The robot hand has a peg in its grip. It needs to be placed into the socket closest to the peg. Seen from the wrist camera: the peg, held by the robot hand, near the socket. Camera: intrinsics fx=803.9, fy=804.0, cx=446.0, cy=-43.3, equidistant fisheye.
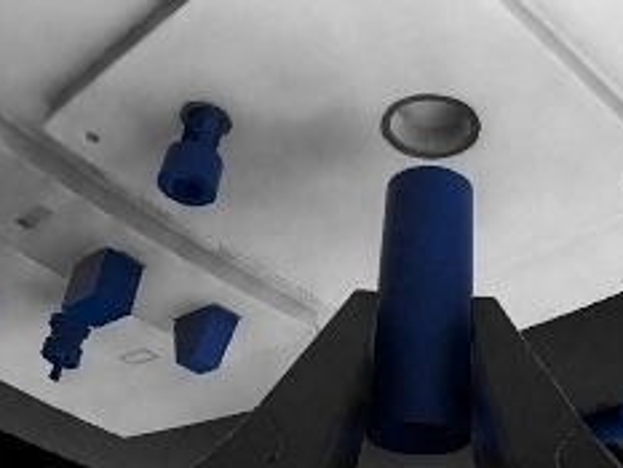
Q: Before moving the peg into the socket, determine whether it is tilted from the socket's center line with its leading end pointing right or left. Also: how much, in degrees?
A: 0 deg

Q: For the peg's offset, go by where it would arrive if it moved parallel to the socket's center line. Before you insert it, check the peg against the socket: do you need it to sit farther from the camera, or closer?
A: Farther

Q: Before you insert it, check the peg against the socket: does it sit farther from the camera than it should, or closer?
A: Closer

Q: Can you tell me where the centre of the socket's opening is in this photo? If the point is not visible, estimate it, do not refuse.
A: (430, 127)

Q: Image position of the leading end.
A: (430, 189)

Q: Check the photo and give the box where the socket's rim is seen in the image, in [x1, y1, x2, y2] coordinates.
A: [390, 100, 471, 153]

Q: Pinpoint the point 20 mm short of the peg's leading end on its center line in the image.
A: (425, 282)

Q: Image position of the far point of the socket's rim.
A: (429, 153)

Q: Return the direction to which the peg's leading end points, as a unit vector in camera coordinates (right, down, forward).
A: [0.03, -0.61, 0.79]

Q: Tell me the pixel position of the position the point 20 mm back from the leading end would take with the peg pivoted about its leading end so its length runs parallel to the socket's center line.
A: (426, 282)

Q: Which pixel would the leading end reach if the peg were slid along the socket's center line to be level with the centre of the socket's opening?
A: (433, 104)

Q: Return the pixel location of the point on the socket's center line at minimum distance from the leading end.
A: (427, 212)
